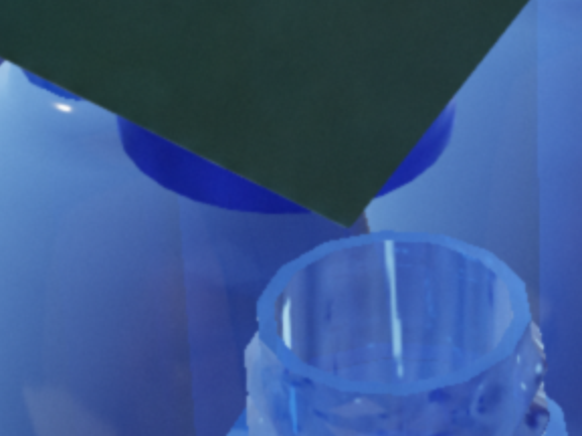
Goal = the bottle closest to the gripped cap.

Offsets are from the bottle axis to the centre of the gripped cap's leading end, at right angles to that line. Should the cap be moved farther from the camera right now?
No

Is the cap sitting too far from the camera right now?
Yes

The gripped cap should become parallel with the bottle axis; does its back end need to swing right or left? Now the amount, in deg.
1.3° left

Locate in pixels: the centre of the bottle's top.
(394, 309)

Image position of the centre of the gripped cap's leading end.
(287, 116)

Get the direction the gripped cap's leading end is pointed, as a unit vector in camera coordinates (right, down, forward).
[-0.02, 0.81, 0.59]

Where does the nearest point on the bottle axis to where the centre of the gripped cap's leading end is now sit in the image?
(388, 153)

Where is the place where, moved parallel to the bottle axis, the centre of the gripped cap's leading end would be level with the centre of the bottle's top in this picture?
(296, 270)

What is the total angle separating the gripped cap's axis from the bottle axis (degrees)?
1.4
